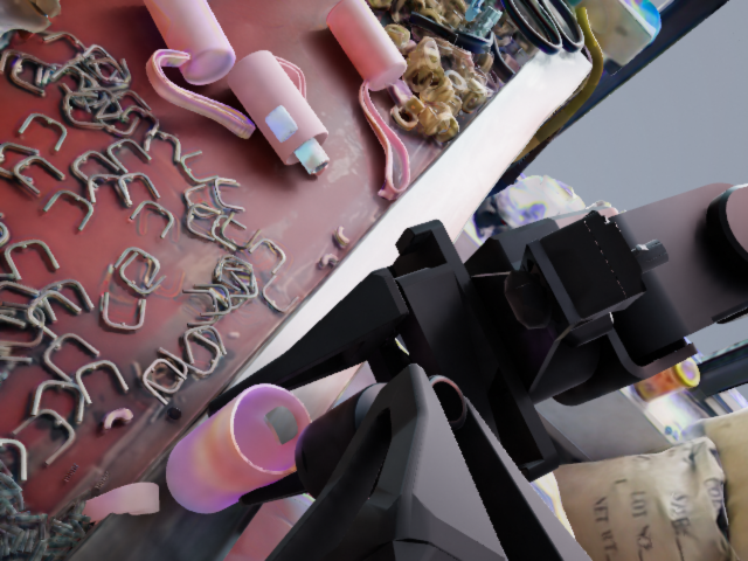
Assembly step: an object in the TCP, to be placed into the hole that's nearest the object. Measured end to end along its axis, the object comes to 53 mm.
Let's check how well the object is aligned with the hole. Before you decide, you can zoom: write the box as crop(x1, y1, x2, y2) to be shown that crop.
crop(190, 241, 510, 561)
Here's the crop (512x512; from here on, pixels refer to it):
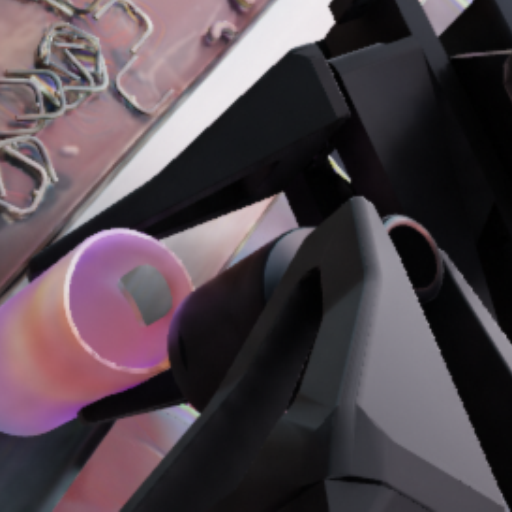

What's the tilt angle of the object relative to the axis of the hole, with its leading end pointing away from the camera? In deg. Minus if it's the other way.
-2

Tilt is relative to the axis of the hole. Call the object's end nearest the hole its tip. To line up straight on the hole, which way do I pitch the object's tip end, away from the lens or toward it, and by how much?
Away from the lens, 2°
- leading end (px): [228, 355]
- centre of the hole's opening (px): [132, 299]
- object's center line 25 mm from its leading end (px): [306, 313]
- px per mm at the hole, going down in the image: 4.9
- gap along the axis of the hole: 22 mm
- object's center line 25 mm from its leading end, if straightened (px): [304, 317]
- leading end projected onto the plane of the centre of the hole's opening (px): [171, 383]
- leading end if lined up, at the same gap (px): [185, 265]
